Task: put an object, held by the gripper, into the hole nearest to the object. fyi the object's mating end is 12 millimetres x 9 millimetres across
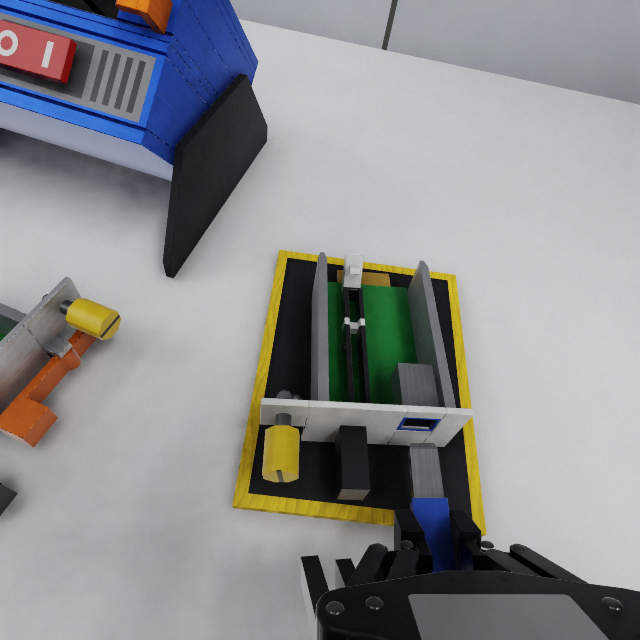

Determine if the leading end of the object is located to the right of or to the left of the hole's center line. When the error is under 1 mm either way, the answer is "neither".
neither
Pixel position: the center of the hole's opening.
(418, 424)
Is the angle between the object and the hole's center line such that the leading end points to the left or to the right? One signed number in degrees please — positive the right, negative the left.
1
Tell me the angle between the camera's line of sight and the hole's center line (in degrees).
67
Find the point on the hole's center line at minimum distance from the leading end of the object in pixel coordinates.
(421, 445)
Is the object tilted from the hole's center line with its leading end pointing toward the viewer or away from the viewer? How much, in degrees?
3 degrees toward
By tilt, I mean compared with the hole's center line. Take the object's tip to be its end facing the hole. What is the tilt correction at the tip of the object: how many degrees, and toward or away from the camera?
3° away from the camera
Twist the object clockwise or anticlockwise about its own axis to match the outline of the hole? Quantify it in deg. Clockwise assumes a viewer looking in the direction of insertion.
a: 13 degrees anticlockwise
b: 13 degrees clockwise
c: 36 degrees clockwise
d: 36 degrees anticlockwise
b
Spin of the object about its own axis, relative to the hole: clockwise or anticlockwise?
Anticlockwise
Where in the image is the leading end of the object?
(421, 445)
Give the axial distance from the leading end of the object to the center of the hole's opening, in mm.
9.4
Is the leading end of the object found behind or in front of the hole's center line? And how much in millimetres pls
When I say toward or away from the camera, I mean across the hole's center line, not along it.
0.4 mm behind
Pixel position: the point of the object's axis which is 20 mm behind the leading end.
(427, 493)
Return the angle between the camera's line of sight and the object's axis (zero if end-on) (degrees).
72
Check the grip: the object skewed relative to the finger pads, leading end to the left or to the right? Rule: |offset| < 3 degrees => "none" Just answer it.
none
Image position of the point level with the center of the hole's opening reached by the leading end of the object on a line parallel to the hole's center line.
(418, 425)
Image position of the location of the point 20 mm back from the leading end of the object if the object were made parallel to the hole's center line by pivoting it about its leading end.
(428, 492)
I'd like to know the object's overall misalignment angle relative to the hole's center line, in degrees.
3
